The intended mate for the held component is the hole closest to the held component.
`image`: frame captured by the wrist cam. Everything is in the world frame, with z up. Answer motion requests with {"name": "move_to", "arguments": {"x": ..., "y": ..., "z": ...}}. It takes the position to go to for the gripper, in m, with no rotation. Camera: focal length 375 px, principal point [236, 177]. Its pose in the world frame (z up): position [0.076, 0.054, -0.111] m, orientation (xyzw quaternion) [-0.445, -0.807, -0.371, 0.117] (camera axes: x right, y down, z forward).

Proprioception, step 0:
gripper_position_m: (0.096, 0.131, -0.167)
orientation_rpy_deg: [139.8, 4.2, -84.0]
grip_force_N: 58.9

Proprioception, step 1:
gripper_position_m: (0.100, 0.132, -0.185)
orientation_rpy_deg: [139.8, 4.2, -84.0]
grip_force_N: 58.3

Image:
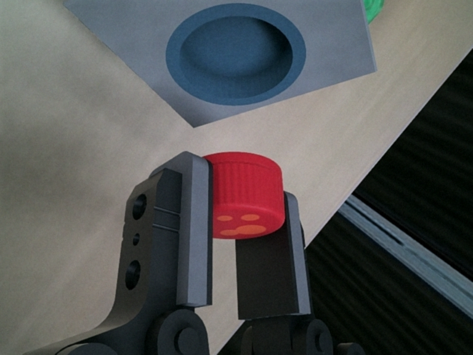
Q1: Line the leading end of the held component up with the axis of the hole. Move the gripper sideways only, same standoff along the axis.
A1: {"name": "move_to", "arguments": {"x": 0.090, "y": 0.119, "z": -0.177}}

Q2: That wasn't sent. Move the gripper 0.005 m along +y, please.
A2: {"name": "move_to", "arguments": {"x": 0.100, "y": 0.137, "z": -0.185}}

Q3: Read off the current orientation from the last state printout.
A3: [139.8, 4.2, -84.0]
